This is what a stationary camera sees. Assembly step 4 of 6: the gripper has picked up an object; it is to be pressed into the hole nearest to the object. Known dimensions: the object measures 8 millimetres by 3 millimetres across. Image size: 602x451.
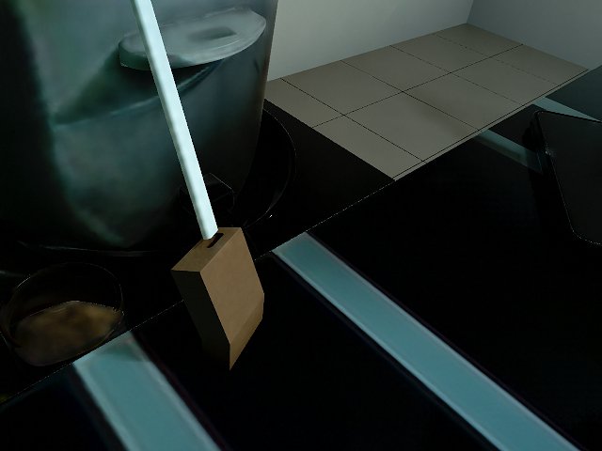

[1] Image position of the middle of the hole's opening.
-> (212,240)
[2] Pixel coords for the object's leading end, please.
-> (210,234)
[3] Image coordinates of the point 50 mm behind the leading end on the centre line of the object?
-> (166,86)
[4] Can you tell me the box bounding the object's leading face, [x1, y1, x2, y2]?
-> [203, 229, 217, 239]
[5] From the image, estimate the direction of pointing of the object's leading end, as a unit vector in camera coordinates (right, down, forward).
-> [0.20, 0.90, 0.38]
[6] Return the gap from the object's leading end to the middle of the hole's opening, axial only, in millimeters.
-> 3 mm
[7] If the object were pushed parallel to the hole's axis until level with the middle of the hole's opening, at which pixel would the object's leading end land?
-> (213,240)
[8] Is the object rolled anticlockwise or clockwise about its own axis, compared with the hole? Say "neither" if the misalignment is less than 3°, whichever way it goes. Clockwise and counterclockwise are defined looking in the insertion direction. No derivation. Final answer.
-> Anticlockwise
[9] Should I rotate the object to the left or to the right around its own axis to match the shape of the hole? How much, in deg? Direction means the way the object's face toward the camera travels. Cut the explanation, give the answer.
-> Left, 13°
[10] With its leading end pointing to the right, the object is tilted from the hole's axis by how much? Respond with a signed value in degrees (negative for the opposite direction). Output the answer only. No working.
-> -4
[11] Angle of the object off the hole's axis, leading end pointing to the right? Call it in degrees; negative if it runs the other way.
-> -4
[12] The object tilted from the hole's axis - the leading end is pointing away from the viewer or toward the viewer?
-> Toward
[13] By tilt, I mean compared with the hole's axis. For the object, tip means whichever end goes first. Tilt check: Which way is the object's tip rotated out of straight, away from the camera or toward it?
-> The tip is rotated 6° toward the camera.
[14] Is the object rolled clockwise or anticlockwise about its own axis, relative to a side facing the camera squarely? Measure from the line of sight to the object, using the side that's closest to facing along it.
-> Clockwise
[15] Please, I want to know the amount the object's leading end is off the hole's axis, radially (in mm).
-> 0 mm
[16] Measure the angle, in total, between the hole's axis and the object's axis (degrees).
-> 7°
